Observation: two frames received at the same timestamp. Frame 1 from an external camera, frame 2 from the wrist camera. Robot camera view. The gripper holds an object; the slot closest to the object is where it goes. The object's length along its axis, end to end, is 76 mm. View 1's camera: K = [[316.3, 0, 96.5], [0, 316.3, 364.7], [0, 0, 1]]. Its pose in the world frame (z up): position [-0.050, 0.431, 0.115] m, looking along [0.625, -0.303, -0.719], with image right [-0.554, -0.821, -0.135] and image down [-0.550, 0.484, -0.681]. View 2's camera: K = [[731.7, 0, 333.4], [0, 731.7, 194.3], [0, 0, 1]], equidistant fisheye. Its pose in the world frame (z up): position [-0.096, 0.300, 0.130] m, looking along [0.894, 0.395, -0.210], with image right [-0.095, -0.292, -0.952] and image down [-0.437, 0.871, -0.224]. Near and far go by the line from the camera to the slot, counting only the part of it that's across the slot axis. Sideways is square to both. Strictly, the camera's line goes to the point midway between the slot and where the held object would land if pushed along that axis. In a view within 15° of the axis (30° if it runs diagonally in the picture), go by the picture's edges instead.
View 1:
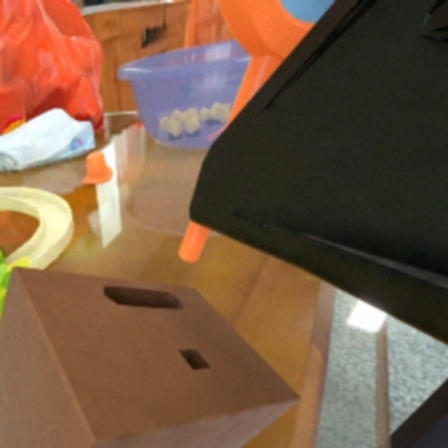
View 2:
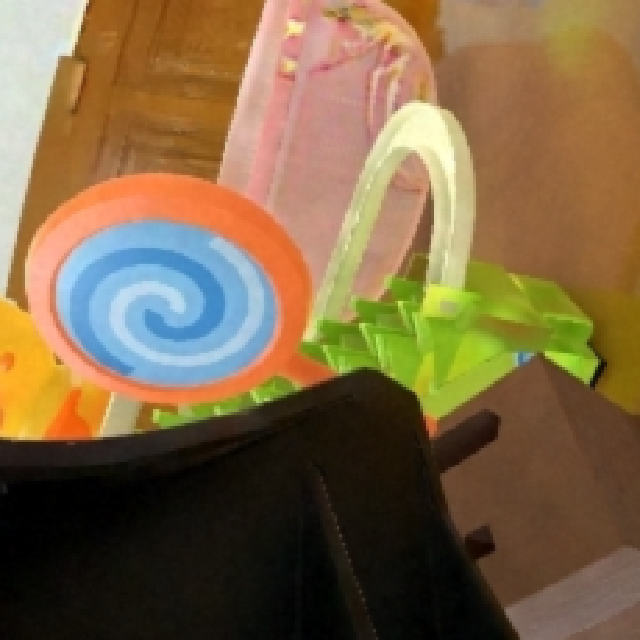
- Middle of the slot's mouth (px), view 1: (145, 298)
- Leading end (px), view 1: (186, 261)
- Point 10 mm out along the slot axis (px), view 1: (166, 261)
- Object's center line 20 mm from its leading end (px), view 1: (227, 156)
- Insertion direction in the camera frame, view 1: [-0.37, 0.68, 0.63]
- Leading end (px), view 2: (431, 430)
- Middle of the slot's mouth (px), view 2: (449, 449)
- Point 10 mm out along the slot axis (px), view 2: (418, 436)
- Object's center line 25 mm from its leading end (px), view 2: (322, 380)
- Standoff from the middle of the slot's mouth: 11.6 mm
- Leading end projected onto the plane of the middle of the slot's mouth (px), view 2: (467, 446)
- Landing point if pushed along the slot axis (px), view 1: (160, 302)
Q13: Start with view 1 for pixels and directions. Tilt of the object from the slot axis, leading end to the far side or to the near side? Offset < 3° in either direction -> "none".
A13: none
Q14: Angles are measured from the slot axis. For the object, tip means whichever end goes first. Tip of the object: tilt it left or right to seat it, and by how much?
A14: Left by 10°
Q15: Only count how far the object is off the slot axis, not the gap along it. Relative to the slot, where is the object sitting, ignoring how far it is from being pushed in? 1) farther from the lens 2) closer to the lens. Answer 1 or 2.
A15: 1
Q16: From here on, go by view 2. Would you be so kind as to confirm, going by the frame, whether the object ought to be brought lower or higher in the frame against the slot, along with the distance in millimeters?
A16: Lower, 1.9 mm
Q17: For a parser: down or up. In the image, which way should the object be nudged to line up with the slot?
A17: down
